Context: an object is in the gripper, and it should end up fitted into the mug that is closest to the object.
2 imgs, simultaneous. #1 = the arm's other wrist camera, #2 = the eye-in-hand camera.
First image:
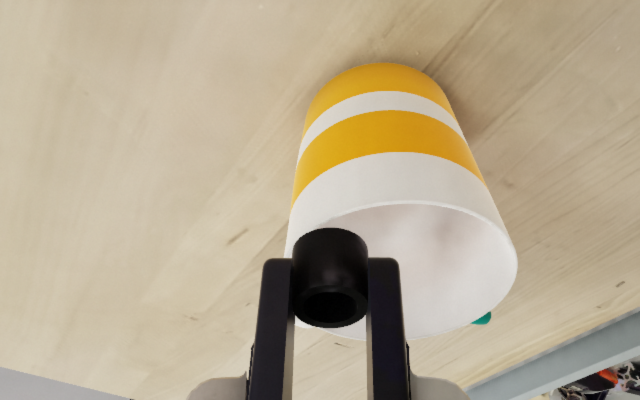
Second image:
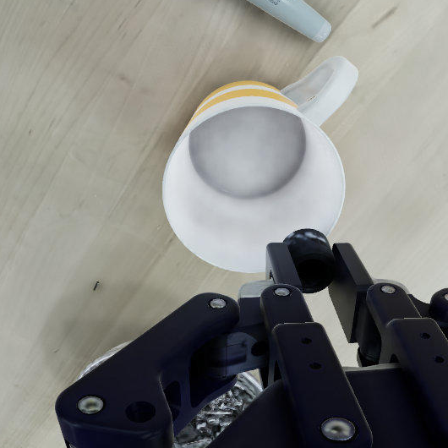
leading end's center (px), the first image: x=330, y=253
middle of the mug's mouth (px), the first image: x=396, y=283
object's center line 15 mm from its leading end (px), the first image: x=330, y=300
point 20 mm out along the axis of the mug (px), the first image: x=404, y=342
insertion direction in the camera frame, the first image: [0.01, -0.69, 0.73]
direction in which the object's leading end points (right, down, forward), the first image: [0.02, -0.68, 0.74]
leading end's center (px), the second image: x=304, y=250
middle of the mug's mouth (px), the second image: x=254, y=194
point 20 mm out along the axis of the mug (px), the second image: x=257, y=217
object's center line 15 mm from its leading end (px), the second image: x=310, y=271
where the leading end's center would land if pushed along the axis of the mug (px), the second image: x=302, y=243
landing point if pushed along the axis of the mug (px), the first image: x=329, y=237
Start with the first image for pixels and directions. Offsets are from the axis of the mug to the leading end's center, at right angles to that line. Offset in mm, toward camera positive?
23.4 mm
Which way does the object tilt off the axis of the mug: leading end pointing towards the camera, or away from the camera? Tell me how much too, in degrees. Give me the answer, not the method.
away, 1 degree
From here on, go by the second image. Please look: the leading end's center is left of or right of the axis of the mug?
right
